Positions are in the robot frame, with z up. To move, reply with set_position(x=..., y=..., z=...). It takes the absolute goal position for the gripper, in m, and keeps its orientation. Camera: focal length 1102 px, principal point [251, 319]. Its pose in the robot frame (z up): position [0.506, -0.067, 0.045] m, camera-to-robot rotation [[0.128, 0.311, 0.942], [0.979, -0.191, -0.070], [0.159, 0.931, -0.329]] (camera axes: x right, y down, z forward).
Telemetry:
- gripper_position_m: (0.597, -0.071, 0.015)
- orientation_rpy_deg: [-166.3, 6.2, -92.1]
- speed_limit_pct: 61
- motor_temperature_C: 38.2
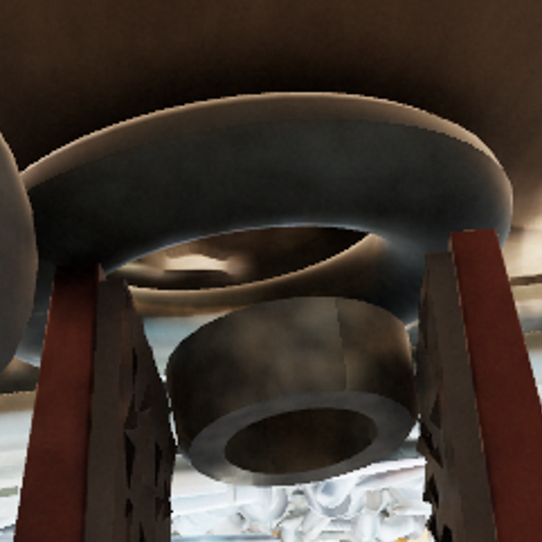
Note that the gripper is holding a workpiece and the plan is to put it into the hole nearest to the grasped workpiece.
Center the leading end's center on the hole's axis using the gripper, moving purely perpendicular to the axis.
set_position(x=0.595, y=-0.074, z=0.015)
